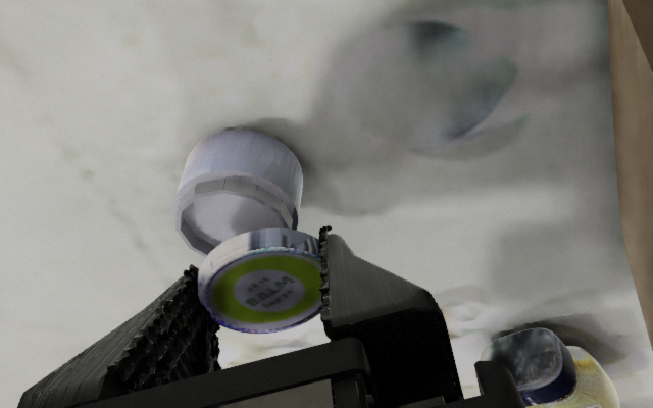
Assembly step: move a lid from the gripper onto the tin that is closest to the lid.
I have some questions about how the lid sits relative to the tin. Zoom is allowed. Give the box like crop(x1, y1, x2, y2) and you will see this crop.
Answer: crop(30, 68, 370, 408)
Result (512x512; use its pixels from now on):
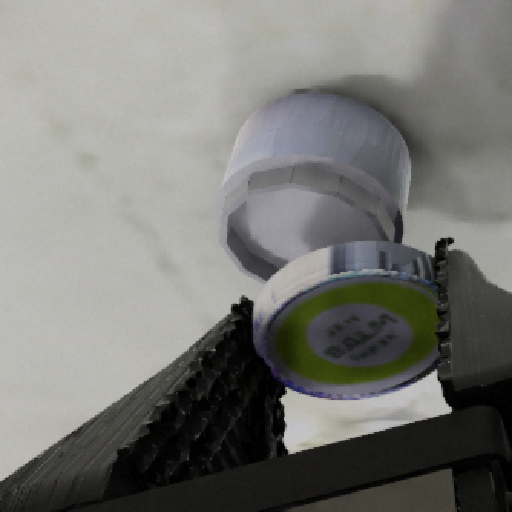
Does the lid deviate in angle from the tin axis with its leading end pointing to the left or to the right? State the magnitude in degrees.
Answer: 11 degrees left
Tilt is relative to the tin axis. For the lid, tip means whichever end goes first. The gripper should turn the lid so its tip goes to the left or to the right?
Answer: So the tip goes to the right.
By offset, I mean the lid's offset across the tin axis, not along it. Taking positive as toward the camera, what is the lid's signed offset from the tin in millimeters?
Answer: -3 mm
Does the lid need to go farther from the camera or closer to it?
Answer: Closer to the camera, by 3 mm.
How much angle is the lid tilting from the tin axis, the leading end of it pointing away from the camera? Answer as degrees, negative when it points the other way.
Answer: 4
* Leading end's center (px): (357, 312)
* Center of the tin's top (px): (305, 244)
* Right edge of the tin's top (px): (392, 261)
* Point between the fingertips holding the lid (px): (359, 299)
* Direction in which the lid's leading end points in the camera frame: [-0.13, -0.71, 0.69]
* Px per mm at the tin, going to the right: 5.0
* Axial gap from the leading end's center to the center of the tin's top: 1.2 cm
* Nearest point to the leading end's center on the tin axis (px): (294, 292)
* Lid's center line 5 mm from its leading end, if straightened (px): (354, 333)
